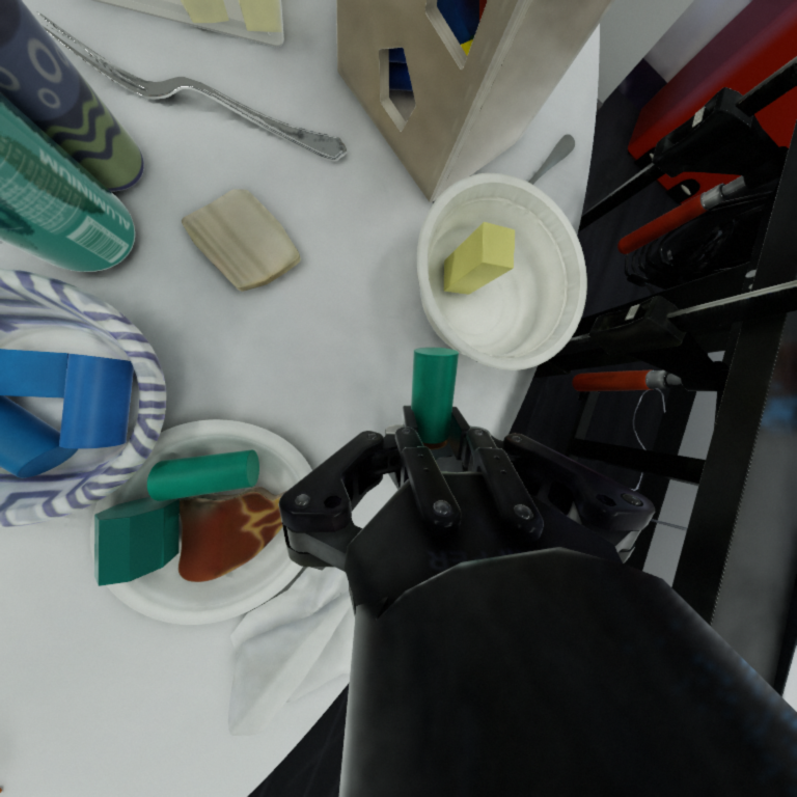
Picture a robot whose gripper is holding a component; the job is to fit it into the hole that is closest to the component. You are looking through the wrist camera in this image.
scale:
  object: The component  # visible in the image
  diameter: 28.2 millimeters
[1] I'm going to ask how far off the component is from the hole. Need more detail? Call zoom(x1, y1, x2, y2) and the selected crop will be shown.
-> zoom(340, 310, 520, 490)
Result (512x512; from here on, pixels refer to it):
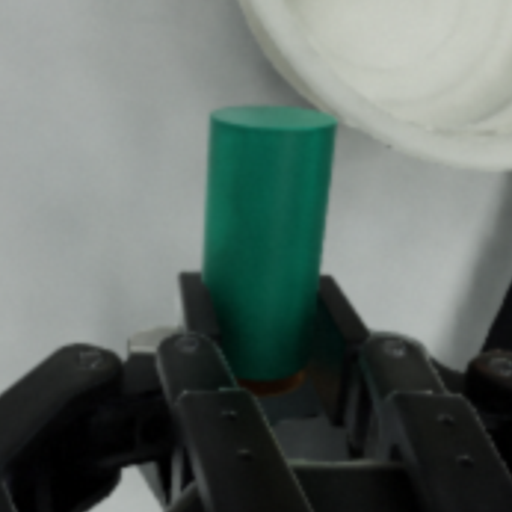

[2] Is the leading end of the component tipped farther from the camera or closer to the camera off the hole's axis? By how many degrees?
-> 6° farther

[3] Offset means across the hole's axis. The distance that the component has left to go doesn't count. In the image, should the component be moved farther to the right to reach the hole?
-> No

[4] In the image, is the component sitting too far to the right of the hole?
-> Yes

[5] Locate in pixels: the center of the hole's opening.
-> (244, 368)

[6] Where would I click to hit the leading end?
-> (253, 351)

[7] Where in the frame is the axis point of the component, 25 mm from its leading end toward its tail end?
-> (260, 259)

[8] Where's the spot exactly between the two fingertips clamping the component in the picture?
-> (250, 304)

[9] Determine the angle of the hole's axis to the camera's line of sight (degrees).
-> 65

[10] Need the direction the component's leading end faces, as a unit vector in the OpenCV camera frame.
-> [-0.02, 0.93, 0.37]

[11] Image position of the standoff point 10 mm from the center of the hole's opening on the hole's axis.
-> (246, 332)

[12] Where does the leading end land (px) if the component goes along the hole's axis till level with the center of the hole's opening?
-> (252, 369)

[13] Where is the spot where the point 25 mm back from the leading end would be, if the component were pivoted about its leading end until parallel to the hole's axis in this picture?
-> (258, 256)

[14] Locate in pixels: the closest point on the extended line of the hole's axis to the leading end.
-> (245, 350)

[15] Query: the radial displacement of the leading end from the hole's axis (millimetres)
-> 2.0
